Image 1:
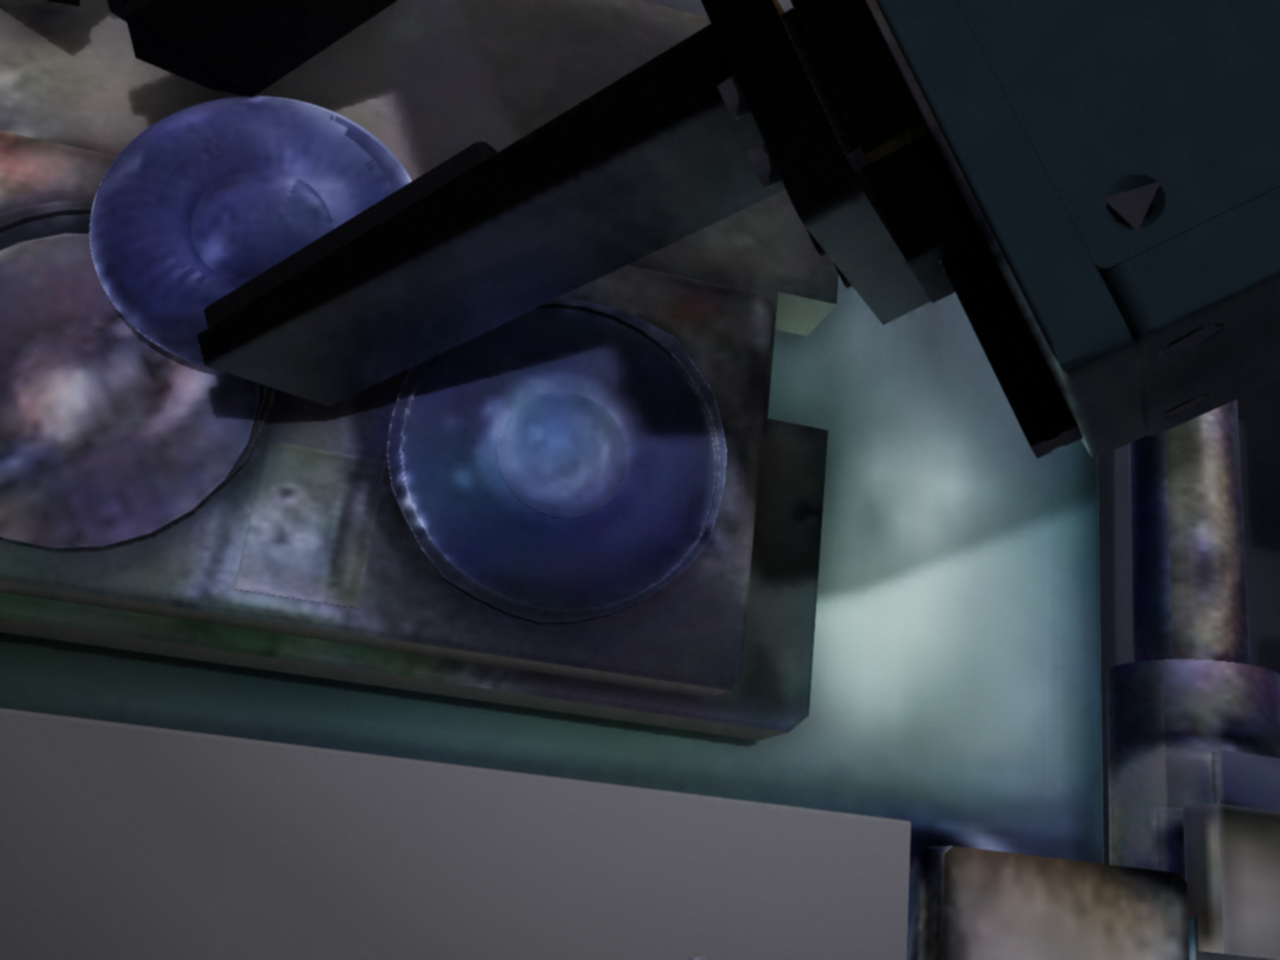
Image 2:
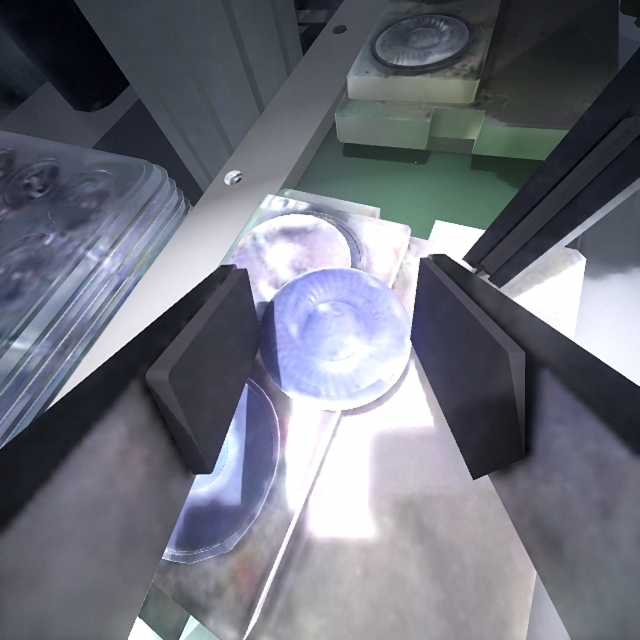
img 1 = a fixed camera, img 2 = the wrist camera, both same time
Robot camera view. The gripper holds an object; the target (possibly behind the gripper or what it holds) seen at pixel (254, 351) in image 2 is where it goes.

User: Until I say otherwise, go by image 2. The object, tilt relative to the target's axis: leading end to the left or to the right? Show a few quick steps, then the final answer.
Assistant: Leading end at [333, 330]
10 mm back along its center line: [332, 317]
If it were straight, that would be at [329, 317]
The difference has a component of 3.5 px to the right
At about 3.76 px/mm, that's 3.5 / 3.76 = 0.9 mm
Its rear end leans asin(0.9 / 10) = 5° that way, so its leading end points to the left
=> left

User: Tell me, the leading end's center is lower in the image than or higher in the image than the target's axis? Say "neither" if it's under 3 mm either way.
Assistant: higher

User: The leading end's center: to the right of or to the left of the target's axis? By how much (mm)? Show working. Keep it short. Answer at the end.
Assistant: Leading end at [333, 330], target at [254, 351]
Gap along the axis ≈ 4.1 mm
Pushed straight on, it lands at [335, 335]
Its miss has a component of 80.3 px to the right
Scale that way ≈ 3.08 px/mm
Offset = 80.3 / 3.08 = 26.1 mm
=> right, 26.1 mm
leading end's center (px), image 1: [262, 229]
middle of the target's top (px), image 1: [336, 403]
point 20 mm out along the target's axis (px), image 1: [337, 349]
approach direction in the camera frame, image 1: [-0.23, 0.28, 0.93]
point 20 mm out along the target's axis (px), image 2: [224, 328]
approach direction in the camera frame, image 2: [0.16, 0.39, 0.91]
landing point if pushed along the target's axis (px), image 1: [264, 243]
